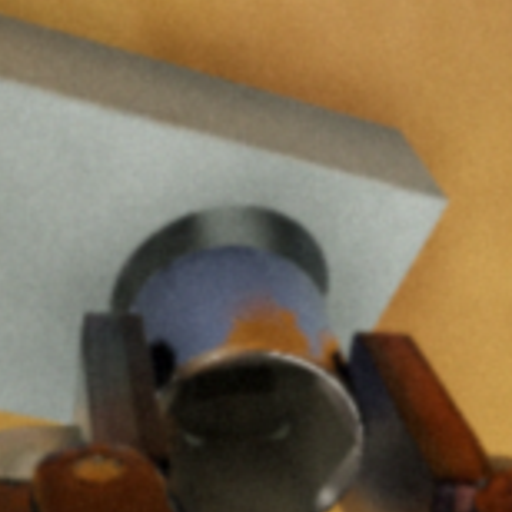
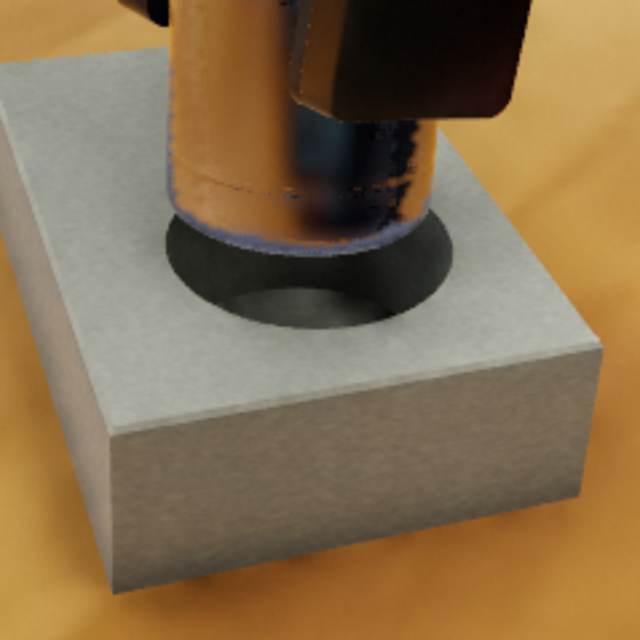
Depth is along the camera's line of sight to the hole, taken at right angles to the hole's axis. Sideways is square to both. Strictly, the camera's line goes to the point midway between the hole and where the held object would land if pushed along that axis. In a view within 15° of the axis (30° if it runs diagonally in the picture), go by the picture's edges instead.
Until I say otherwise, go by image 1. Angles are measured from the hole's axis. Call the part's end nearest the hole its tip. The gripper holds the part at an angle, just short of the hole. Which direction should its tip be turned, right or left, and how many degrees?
Left, 4.9 degrees
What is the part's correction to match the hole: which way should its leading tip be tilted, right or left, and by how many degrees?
Left, 4.9 degrees
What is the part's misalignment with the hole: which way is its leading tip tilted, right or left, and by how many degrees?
Right, 4.9 degrees
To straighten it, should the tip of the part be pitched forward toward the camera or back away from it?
The tip should be pitched forward toward the camera.
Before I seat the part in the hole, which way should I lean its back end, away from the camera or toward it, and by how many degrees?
Away from the camera, by 9.6 degrees.
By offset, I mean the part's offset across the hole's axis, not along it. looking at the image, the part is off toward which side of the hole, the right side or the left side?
the left side
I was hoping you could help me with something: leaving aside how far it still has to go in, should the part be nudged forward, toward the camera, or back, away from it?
forward
